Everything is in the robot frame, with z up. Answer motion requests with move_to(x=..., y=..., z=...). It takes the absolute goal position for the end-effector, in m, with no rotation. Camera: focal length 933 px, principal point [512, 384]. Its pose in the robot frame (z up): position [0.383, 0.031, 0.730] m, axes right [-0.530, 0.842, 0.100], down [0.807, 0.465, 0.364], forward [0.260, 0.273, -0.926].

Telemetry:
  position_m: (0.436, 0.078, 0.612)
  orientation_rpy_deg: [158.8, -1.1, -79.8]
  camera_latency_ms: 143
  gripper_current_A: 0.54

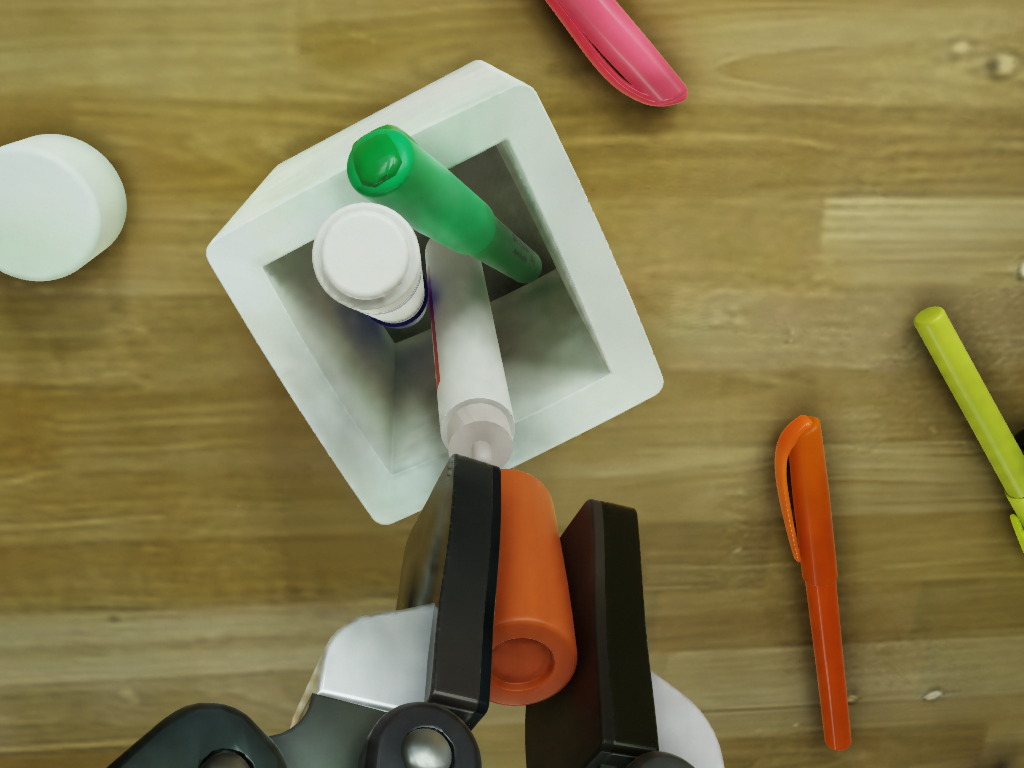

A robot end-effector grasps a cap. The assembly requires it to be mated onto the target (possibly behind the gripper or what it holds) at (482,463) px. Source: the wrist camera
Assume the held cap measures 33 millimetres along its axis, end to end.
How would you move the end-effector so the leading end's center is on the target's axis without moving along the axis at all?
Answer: move_to(x=0.440, y=0.079, z=0.612)
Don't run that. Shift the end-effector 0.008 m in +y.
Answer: move_to(x=0.436, y=0.086, z=0.612)
